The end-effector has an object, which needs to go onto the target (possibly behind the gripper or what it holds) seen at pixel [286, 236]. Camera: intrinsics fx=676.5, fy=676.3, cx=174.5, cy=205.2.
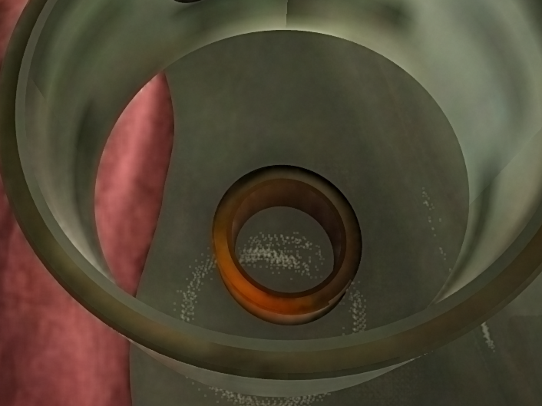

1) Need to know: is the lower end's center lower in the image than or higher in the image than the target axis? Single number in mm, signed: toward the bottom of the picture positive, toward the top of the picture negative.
7.2
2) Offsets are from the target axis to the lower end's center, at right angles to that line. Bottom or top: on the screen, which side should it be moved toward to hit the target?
top
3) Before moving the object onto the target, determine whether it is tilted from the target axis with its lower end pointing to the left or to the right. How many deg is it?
1° left
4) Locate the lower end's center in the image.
(275, 186)
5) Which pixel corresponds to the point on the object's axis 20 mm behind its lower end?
(278, 148)
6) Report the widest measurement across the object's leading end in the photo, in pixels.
424
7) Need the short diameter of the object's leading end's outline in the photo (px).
384
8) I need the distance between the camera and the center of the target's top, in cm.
20.7 cm
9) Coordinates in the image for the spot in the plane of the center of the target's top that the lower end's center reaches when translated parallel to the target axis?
(272, 259)
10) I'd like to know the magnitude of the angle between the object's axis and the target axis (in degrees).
1
